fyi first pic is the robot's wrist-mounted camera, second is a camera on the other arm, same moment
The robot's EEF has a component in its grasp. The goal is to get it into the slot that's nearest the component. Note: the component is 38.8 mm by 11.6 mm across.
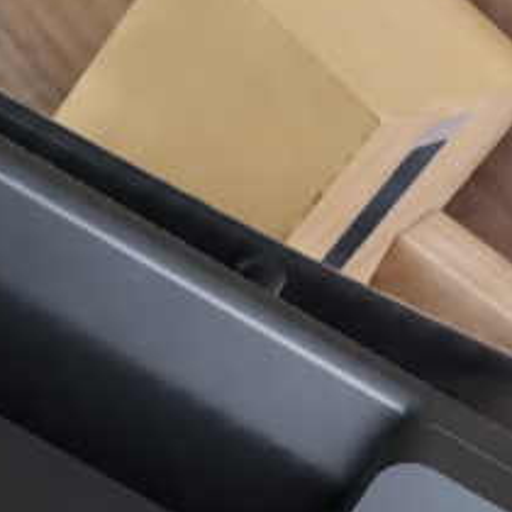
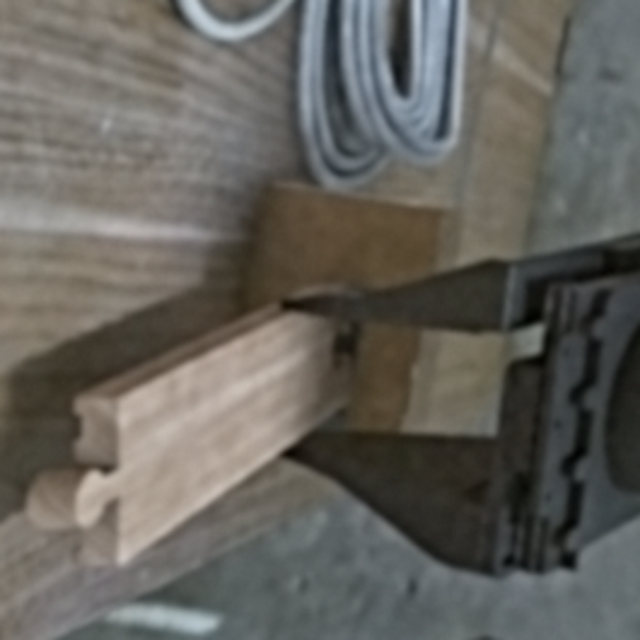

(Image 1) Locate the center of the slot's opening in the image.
(344, 249)
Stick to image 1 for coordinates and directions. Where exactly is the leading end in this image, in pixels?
(354, 323)
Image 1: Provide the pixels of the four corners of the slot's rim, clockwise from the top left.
(412, 149), (449, 138), (283, 339), (240, 360)
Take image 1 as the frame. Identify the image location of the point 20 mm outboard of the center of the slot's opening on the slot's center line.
(448, 353)
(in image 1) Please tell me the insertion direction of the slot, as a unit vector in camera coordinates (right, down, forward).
[-0.71, -0.68, 0.21]
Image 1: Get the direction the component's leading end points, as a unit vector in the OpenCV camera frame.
[-0.79, -0.58, 0.21]
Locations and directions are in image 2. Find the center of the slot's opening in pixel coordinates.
(334, 359)
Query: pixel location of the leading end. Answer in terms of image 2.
(333, 342)
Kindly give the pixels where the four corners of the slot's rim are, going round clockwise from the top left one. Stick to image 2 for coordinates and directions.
(328, 296), (365, 301), (340, 422), (303, 417)
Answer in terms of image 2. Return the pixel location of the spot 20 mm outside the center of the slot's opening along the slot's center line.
(315, 365)
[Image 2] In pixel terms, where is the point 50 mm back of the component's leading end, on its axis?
(272, 378)
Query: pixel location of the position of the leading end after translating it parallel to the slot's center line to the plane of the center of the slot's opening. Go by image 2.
(340, 340)
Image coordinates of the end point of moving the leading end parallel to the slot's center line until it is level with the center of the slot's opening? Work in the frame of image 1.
(314, 283)
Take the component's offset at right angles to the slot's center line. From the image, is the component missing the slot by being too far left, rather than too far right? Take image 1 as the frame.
Yes
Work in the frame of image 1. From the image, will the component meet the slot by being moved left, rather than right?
No
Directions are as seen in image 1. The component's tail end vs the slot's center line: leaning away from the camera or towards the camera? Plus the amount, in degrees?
Towards, 1 degree
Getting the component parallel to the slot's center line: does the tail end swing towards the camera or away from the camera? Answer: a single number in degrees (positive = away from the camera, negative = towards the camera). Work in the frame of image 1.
1
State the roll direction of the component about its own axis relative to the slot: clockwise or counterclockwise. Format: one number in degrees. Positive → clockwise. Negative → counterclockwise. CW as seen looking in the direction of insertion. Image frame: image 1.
-10
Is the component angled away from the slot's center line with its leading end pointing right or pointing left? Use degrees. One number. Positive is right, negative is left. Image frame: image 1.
-7
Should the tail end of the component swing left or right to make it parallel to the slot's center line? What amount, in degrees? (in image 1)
Left, 7 degrees
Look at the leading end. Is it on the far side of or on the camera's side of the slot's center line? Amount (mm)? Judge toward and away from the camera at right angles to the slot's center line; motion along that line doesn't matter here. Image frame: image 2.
Camera's side, 3.6 mm
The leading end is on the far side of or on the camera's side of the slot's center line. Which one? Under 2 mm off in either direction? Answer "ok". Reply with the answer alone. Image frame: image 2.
Camera's side
